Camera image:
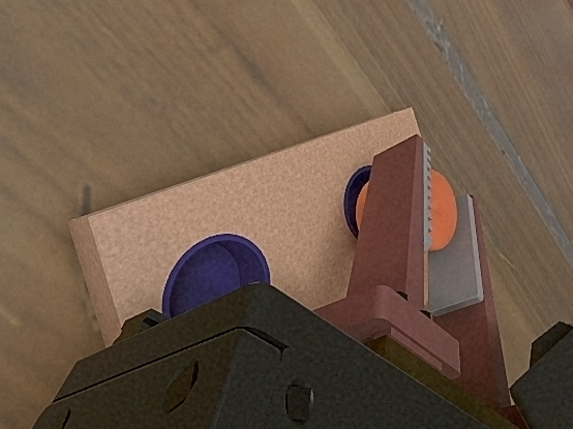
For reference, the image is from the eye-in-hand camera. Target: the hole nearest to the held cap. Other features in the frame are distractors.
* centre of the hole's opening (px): (373, 204)
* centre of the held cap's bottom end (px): (382, 214)
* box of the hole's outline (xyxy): [347, 169, 396, 241]
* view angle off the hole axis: 45°
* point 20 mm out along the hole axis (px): (411, 200)
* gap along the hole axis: 11 mm
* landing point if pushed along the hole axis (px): (362, 216)
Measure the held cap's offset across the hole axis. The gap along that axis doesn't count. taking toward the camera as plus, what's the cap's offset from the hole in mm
+7 mm
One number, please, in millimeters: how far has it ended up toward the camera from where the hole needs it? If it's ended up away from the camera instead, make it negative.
+7 mm
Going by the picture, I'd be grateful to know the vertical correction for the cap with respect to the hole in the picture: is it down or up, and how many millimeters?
Up, 4 mm
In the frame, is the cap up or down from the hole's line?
It's down from the line in the frame.
